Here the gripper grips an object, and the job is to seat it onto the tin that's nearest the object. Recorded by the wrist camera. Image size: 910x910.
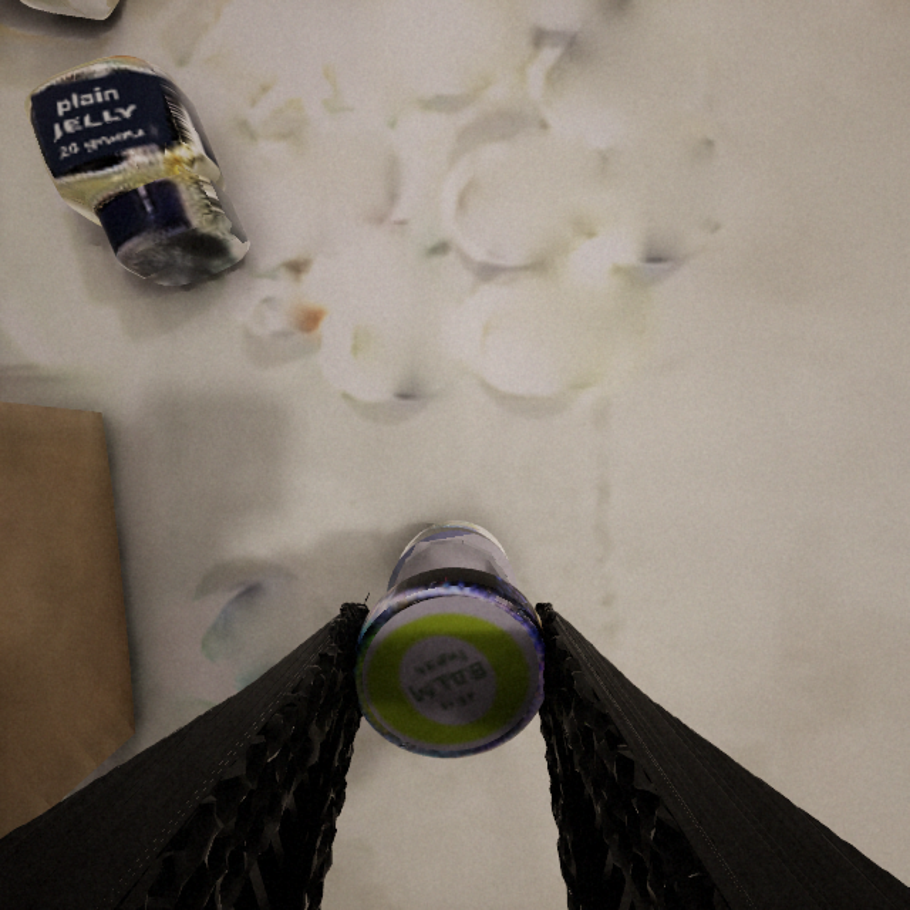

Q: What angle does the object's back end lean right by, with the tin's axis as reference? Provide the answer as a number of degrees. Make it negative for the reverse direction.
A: -0.6

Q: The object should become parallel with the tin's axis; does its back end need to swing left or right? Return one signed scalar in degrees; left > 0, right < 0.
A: -0.6

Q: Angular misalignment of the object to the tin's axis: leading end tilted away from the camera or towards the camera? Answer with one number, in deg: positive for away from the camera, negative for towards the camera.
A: -11.0

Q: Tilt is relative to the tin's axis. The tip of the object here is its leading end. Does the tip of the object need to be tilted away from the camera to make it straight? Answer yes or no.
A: yes

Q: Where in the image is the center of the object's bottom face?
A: [450, 654]

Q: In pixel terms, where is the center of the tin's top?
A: [451, 604]

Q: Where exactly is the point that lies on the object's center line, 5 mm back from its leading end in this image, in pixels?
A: [449, 671]

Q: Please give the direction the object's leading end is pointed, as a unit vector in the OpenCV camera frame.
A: [0.02, -0.21, 0.98]

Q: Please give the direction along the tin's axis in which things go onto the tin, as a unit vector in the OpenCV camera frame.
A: [0.00, -0.02, 1.00]

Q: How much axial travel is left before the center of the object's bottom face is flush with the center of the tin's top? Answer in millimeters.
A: 27.4 mm

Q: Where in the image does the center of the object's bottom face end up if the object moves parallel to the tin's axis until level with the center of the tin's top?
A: [451, 605]

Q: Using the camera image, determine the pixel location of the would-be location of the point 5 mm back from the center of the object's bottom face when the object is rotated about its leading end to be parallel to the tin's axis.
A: [450, 667]
